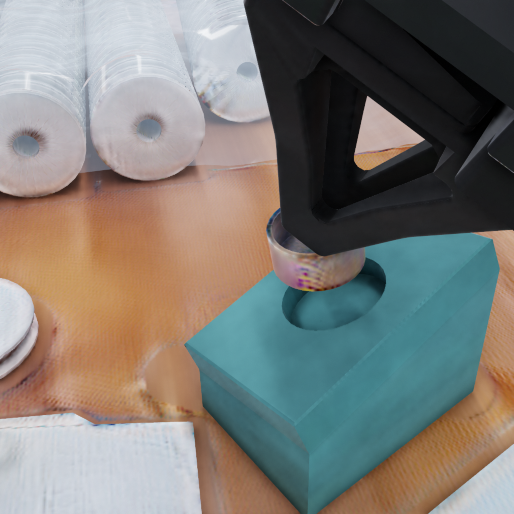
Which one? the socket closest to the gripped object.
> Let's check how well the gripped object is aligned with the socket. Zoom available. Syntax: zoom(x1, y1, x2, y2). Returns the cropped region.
zoom(210, 170, 430, 390)
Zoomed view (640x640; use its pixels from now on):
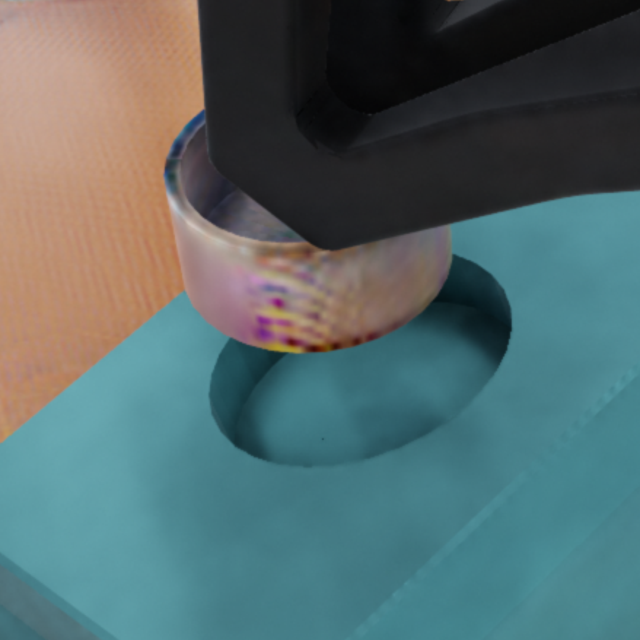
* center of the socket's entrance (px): (357, 352)
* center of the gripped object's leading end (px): (316, 257)
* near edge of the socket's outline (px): (398, 448)
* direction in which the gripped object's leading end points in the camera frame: [0.16, 0.74, 0.66]
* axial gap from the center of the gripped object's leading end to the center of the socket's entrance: 11.6 mm
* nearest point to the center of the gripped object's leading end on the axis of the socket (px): (320, 265)

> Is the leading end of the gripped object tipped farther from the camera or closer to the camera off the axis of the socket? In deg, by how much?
farther, 8°

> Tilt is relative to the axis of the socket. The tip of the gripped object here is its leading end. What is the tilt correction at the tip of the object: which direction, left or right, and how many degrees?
Right, 11°

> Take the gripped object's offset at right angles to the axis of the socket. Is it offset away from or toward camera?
Away

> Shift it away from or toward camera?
Toward
